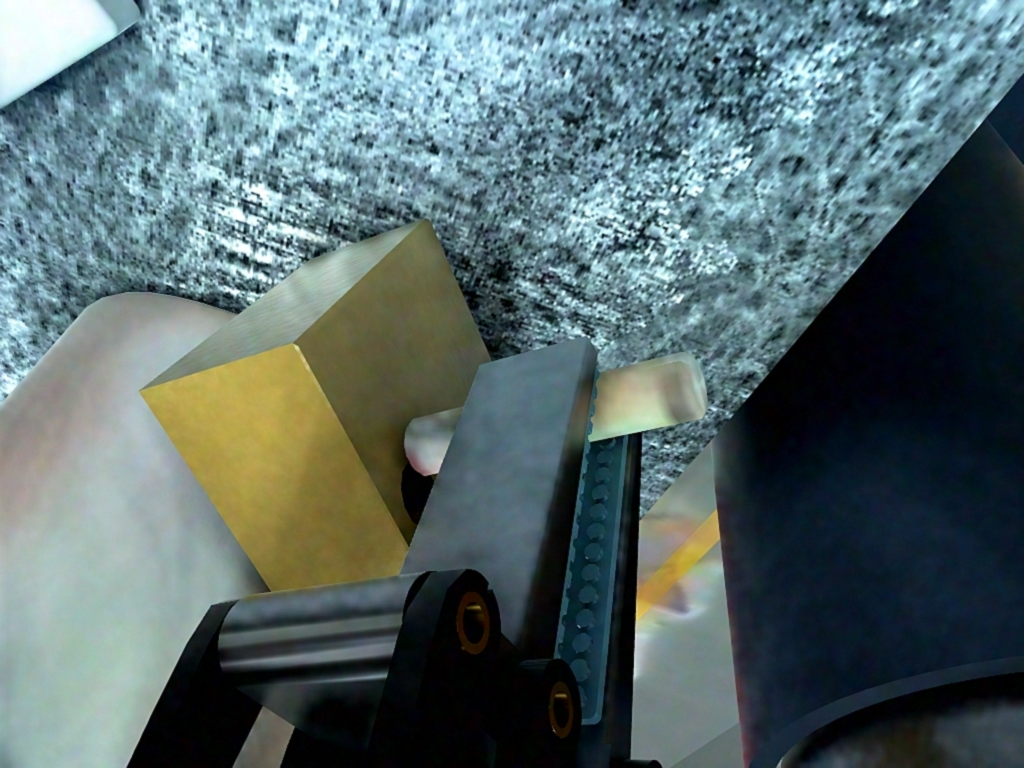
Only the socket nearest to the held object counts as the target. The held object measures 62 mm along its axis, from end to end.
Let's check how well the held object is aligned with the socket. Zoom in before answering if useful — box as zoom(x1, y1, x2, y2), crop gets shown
zoom(320, 280, 580, 540)
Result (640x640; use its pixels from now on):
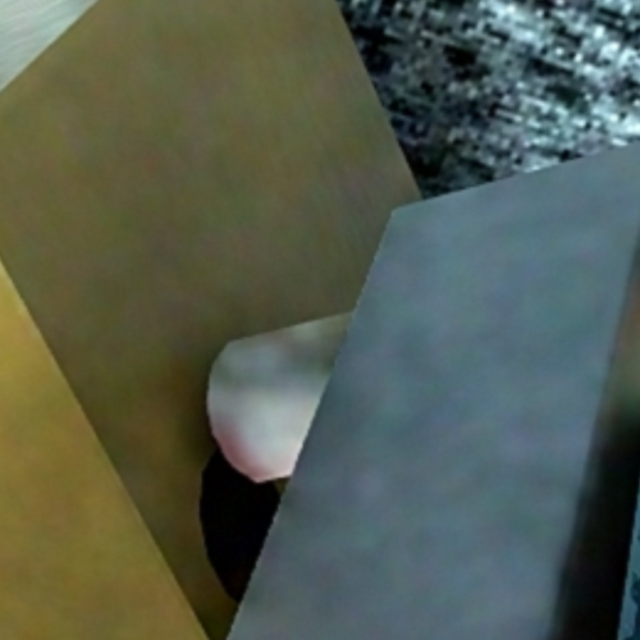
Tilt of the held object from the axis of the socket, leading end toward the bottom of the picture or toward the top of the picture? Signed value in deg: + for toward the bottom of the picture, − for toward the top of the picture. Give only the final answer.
0
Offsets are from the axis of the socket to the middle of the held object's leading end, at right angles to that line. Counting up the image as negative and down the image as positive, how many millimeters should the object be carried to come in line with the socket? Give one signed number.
+9.7 mm
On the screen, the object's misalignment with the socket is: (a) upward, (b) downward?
(a) upward
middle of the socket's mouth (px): [245, 525]
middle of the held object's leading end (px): [242, 412]
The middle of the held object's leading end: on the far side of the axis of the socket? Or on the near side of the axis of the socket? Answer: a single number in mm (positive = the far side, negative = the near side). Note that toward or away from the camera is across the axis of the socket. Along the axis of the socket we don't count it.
-0.1
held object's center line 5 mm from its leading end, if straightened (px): [291, 401]
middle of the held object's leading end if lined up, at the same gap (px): [265, 521]
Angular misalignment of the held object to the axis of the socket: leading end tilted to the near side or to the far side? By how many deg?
6° to the far side
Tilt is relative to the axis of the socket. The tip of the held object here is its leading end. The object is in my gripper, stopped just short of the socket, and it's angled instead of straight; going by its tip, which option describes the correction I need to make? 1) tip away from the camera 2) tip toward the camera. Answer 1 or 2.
2
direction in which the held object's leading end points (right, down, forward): [-0.87, 0.22, 0.45]
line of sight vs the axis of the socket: 61°
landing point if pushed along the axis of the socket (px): [222, 417]
